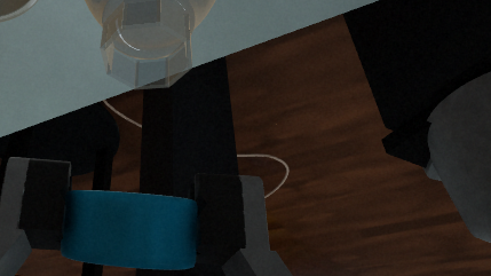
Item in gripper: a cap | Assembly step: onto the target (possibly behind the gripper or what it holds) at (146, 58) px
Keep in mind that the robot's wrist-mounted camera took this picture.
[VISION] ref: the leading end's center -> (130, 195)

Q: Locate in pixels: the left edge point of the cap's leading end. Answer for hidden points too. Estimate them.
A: (66, 190)
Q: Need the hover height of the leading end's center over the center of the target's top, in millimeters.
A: 37 mm
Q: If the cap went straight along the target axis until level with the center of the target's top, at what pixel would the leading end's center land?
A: (137, 83)
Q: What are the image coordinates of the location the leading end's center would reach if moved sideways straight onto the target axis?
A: (141, 171)
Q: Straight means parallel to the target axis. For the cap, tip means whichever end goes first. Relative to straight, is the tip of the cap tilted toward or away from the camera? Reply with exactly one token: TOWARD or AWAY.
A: TOWARD
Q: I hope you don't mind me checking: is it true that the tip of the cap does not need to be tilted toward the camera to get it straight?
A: Yes
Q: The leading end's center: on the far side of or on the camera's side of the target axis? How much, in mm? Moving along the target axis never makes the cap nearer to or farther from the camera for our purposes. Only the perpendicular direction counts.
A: far side, 10 mm
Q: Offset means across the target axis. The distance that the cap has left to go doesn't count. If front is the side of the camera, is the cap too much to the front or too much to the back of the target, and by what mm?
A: Too much to the back, 10 mm.
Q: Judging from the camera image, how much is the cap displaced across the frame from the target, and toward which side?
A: 2 mm toward the left
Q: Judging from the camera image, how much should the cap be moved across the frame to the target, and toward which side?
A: 2 mm toward the right
